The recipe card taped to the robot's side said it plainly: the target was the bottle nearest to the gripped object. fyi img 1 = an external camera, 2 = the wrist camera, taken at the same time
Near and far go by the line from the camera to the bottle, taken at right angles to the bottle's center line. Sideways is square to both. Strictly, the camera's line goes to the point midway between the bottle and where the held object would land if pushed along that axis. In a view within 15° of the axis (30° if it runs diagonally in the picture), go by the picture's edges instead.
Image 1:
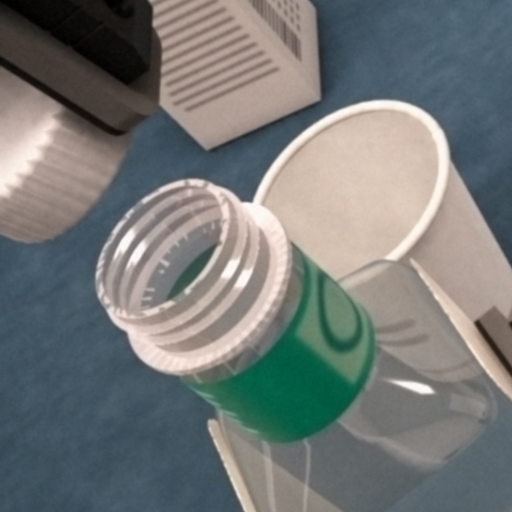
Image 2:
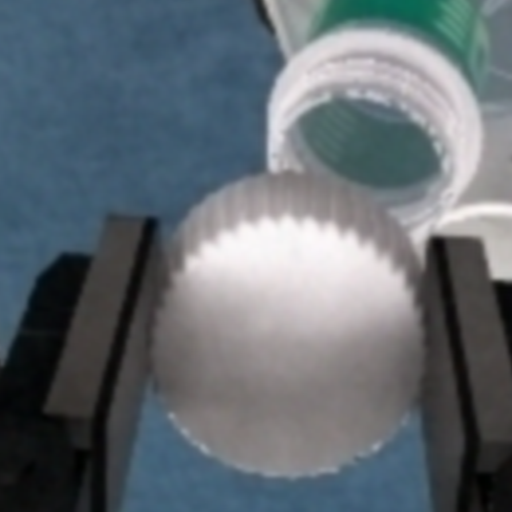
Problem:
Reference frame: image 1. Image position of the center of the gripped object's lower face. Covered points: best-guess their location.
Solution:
(67, 141)
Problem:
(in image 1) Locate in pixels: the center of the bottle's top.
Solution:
(161, 246)
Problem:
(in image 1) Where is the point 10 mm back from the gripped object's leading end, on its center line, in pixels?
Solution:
(17, 117)
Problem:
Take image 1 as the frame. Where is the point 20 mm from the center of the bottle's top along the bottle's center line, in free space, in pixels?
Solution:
(92, 187)
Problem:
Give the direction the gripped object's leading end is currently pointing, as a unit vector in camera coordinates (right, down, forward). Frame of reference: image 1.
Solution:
[0.59, 0.35, 0.72]
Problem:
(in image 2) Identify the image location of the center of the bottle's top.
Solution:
(359, 174)
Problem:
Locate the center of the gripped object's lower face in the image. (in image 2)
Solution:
(290, 293)
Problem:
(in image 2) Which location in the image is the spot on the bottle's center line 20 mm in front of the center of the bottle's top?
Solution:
(335, 247)
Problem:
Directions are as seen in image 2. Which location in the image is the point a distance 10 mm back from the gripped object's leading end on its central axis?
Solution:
(289, 336)
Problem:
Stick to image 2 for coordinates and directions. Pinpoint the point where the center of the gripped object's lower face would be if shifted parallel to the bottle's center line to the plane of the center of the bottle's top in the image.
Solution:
(335, 170)
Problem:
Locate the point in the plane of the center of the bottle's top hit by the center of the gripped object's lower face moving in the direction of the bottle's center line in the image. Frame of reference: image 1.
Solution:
(178, 238)
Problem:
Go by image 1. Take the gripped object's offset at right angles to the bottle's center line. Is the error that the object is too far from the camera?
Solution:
No
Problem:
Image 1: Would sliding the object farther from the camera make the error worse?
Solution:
No
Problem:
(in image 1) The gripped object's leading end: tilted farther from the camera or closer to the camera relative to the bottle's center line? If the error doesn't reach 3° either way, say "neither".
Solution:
neither
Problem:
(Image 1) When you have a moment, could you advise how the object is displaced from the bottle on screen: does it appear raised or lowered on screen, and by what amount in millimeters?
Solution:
Raised, 3.2 mm
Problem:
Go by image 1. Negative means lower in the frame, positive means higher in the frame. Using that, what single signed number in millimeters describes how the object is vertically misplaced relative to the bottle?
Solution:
+3.2 mm
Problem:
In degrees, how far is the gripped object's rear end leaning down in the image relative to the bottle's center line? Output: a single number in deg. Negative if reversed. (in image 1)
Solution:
14
